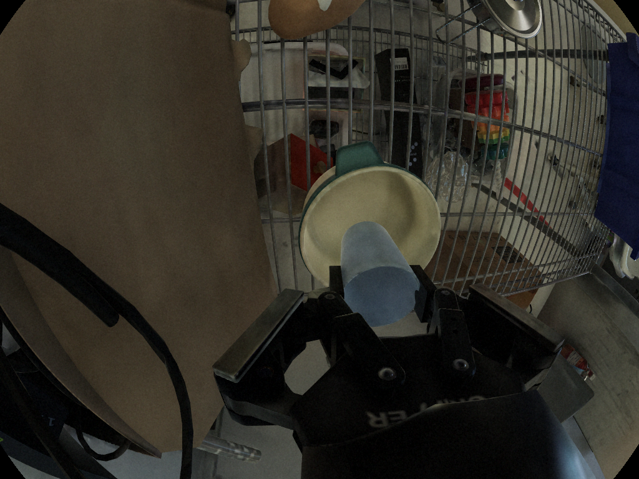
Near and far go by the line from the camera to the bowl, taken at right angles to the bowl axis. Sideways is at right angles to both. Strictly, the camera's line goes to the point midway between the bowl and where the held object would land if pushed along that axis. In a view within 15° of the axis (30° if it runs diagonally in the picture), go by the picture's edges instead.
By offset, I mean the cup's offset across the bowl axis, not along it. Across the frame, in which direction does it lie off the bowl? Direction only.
left

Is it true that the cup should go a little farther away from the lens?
Yes

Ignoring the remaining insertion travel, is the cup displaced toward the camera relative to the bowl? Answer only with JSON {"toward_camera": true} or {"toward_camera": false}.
{"toward_camera": true}

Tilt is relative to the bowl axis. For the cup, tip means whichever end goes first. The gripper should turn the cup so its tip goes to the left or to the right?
So the tip goes to the left.

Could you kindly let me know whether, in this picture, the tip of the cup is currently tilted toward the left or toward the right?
The tip is tilted toward the right.

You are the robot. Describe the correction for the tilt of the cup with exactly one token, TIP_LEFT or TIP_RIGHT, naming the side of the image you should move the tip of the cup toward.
TIP_LEFT
